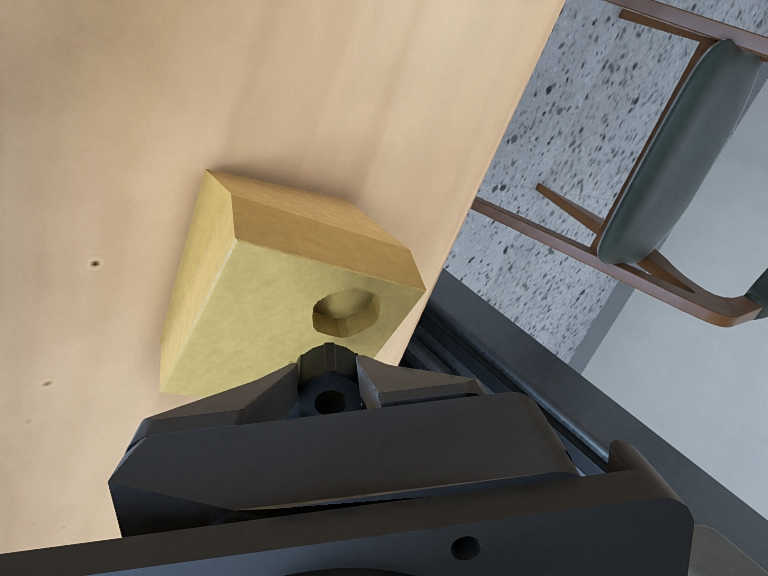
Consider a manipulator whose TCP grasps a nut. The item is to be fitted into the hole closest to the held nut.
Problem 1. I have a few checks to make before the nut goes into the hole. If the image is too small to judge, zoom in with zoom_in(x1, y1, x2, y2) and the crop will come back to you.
zoom_in(250, 230, 450, 430)
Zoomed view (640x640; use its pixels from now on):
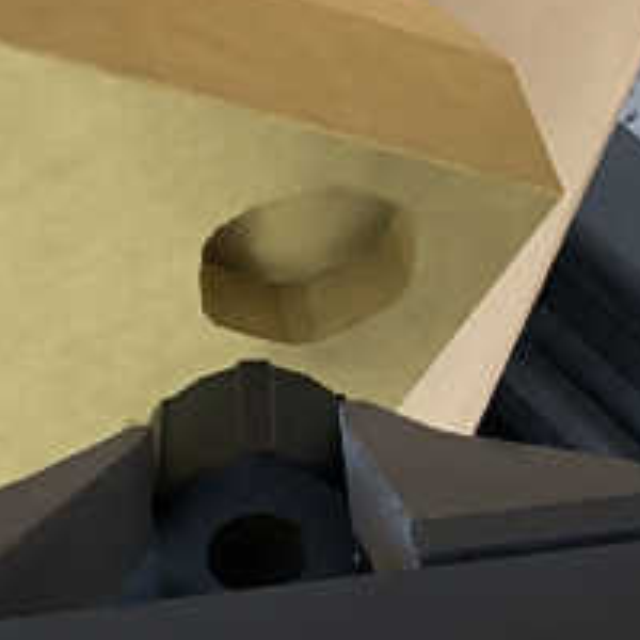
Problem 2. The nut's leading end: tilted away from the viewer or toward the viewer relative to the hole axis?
away
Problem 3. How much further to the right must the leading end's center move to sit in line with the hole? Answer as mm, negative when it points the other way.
9.5
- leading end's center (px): (253, 445)
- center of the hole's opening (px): (309, 267)
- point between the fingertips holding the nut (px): (256, 474)
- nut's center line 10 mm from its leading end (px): (256, 512)
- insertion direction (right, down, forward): [-0.23, -0.69, 0.69]
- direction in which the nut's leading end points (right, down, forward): [-0.11, -0.49, 0.86]
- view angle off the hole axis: 48 deg
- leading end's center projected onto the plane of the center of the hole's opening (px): (220, 292)
